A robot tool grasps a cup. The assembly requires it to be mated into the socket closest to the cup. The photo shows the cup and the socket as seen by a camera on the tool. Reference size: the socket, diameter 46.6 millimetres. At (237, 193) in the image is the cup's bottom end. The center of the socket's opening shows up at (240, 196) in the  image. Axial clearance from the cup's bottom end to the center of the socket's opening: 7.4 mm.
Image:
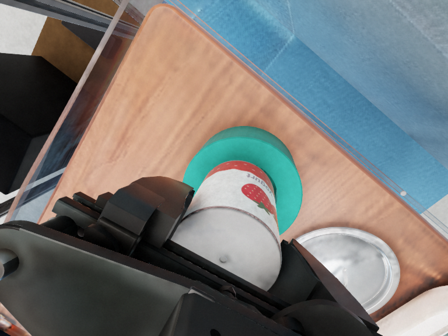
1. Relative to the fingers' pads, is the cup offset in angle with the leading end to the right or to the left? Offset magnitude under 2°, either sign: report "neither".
neither
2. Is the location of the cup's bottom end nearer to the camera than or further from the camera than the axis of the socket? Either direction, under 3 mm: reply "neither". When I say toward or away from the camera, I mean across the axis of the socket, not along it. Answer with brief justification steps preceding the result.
Leading end at (237, 193), socket at (240, 196)
Gap along the axis ≈ 7.4 mm
Pushed straight in, it lands at (238, 188)
Its miss has a component of 6.8 px nearer to the camera
Scale that way ≈ 1.41 px/mm
Offset = 6.8 / 1.41 = 4.8 mm
Answer: Nearer
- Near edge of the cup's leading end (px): (243, 160)
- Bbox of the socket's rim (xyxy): [204, 161, 277, 227]
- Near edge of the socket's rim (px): (246, 162)
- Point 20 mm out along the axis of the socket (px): (237, 211)
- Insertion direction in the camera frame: [0.14, -0.34, 0.93]
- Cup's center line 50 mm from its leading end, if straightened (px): (227, 245)
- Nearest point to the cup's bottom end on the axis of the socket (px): (239, 201)
